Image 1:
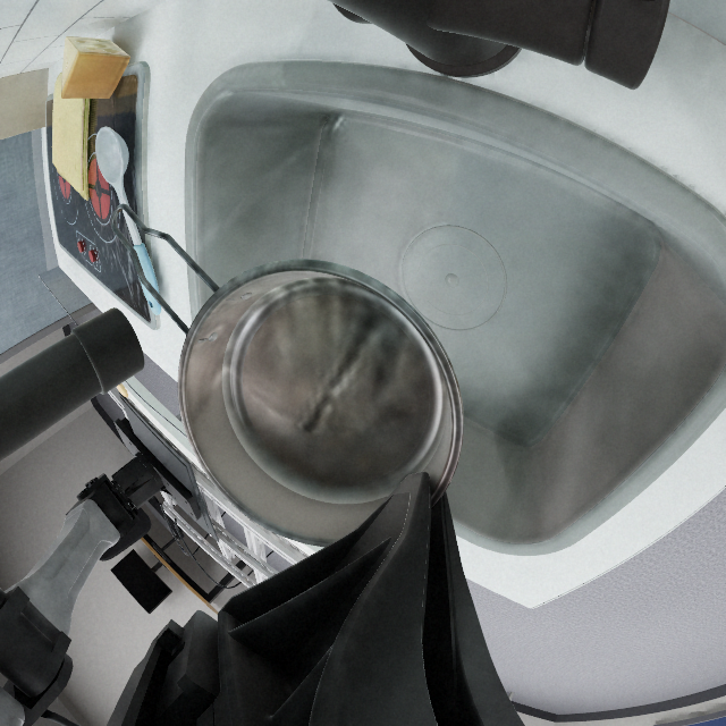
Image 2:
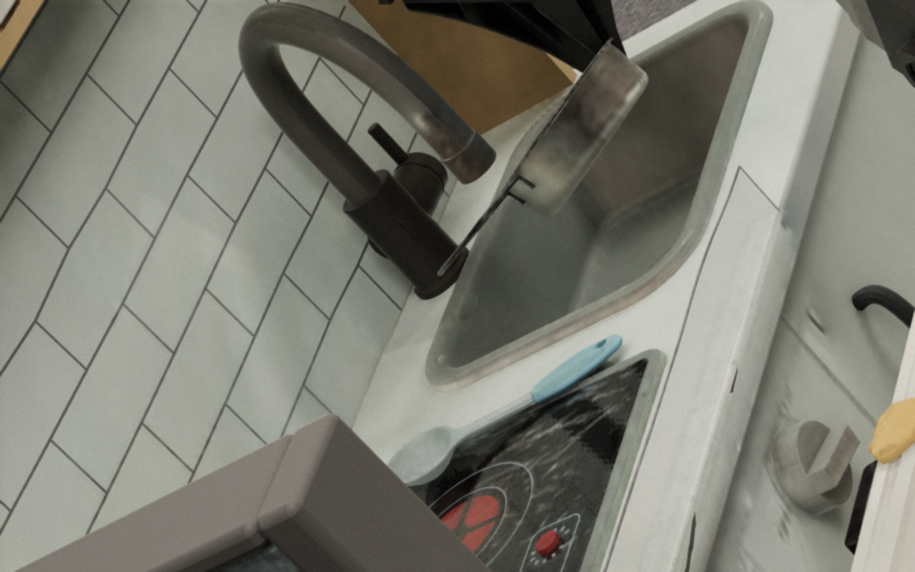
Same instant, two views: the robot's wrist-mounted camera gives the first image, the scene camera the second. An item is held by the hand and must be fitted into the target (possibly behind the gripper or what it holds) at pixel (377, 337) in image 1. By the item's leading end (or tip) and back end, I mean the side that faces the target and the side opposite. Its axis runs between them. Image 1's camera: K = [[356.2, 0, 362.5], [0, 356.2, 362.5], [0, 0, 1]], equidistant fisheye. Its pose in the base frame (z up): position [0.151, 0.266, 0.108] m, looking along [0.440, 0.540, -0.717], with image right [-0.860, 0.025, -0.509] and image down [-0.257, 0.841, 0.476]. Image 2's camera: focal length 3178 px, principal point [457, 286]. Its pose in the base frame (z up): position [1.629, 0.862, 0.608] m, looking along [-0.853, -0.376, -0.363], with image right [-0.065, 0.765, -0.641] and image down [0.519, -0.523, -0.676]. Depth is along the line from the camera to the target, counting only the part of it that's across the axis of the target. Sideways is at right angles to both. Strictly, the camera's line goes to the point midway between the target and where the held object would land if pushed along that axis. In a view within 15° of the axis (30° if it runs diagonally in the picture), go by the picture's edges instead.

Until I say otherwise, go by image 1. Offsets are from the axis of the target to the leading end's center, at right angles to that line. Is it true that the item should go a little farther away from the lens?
No

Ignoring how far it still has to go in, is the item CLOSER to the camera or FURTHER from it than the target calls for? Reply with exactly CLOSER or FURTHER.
FURTHER

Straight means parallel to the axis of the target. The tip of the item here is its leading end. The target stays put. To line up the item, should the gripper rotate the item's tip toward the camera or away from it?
Rotate the tip 25° toward the camera.

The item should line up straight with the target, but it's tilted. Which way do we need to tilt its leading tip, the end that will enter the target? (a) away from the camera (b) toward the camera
b

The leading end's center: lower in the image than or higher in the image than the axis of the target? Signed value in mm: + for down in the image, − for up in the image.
+4.0

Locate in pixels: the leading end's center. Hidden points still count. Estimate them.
[328, 396]

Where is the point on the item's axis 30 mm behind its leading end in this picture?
[296, 426]

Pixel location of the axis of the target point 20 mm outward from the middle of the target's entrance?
[348, 362]

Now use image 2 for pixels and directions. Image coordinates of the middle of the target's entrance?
[595, 184]

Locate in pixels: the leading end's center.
[601, 149]

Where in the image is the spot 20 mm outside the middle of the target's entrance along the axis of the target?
[571, 157]

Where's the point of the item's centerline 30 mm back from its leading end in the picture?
[553, 115]

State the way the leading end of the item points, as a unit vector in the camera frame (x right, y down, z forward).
[0.82, 0.58, -0.03]

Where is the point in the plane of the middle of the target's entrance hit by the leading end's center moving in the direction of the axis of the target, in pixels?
[624, 175]

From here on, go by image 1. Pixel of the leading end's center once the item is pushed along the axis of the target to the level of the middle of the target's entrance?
[354, 371]

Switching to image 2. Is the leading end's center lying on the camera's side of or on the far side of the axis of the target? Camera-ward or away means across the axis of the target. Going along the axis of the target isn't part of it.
camera's side
